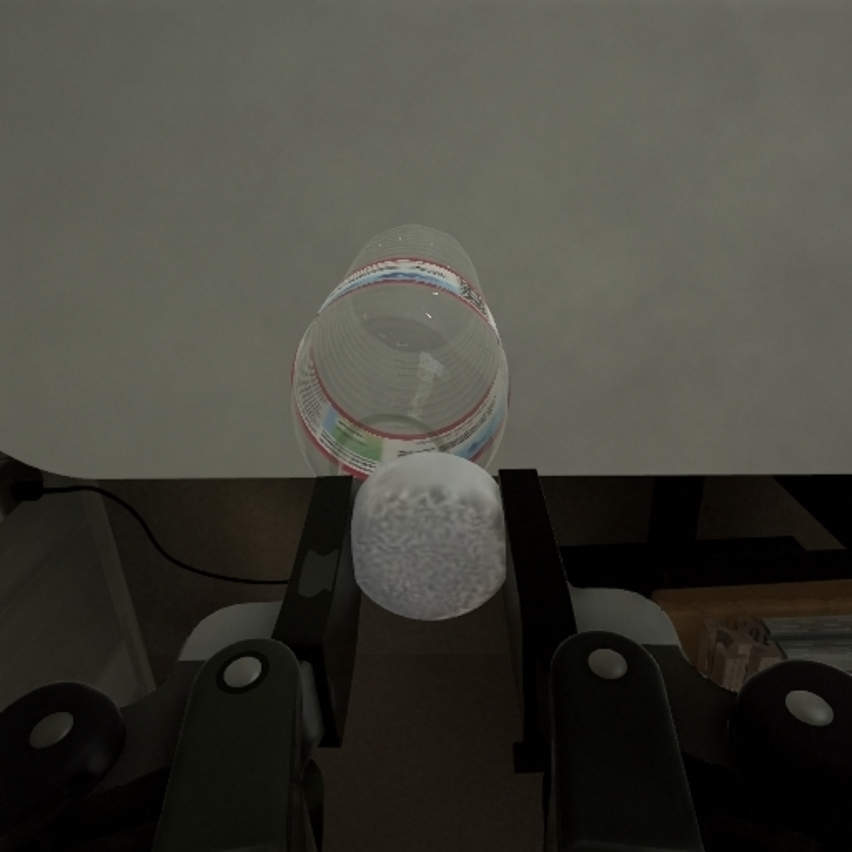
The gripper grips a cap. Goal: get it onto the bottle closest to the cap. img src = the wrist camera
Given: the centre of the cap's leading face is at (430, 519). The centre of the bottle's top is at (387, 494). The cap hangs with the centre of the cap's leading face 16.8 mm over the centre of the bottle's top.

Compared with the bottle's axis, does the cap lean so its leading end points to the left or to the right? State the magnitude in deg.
0°
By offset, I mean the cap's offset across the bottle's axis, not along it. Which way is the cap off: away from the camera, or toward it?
toward
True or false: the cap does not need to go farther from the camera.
False
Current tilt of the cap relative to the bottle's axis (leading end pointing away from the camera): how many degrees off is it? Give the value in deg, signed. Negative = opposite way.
1
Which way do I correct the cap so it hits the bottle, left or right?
left
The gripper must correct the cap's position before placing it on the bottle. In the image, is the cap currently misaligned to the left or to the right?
To the right
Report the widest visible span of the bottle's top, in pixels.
106 px
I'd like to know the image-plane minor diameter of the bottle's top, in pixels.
90 px
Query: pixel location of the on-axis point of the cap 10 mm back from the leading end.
(429, 553)
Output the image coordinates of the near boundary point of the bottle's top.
(390, 447)
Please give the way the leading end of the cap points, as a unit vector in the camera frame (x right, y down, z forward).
[0.02, -0.42, 0.91]
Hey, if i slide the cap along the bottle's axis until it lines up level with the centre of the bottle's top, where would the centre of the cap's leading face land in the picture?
(430, 473)
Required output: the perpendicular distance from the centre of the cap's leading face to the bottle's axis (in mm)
10 mm
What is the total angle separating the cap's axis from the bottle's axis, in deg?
1°
